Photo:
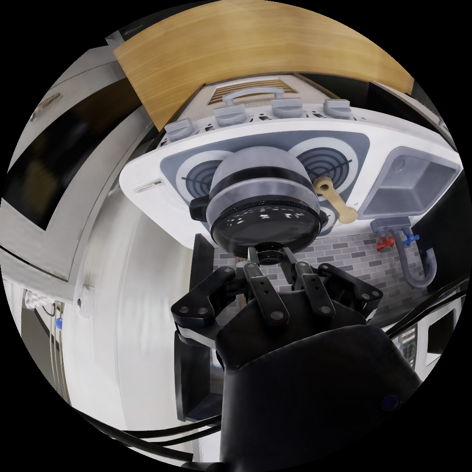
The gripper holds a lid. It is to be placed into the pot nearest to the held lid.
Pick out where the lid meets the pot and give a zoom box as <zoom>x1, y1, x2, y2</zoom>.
<zoom>140, 70, 360, 290</zoom>
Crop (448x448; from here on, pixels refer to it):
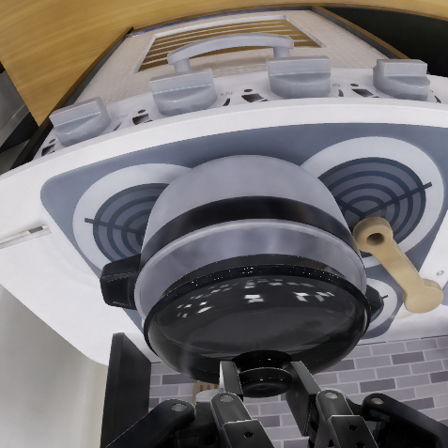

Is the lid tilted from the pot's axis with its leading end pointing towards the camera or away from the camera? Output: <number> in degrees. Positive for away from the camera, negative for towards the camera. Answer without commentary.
0.4

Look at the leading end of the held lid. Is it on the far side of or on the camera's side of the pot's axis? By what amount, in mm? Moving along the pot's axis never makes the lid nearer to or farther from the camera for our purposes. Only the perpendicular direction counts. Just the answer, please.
5.9 mm to the far side

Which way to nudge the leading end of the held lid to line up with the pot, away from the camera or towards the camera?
towards

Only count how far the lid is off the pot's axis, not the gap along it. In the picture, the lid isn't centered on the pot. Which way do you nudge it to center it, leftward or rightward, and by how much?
Leftward, 2.0 mm

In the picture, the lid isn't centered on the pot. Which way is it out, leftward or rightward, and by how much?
Rightward, 2.0 mm

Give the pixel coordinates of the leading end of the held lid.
x=257, y=320

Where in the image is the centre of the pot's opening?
x=252, y=307

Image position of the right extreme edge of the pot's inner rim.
x=359, y=299

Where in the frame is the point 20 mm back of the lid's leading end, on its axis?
x=260, y=354

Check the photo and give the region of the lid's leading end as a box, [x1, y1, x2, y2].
[154, 253, 356, 360]

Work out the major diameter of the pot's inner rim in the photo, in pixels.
221

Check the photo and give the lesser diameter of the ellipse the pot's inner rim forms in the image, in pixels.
123

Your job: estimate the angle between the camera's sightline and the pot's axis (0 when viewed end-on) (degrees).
58.7

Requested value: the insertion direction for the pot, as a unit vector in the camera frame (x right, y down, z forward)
[0.01, -0.90, 0.44]

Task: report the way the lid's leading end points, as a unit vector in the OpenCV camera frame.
[0.01, -0.89, 0.45]

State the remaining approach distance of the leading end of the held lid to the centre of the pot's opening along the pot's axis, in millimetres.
5.0 mm

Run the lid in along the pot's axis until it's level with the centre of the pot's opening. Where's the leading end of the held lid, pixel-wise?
x=256, y=312
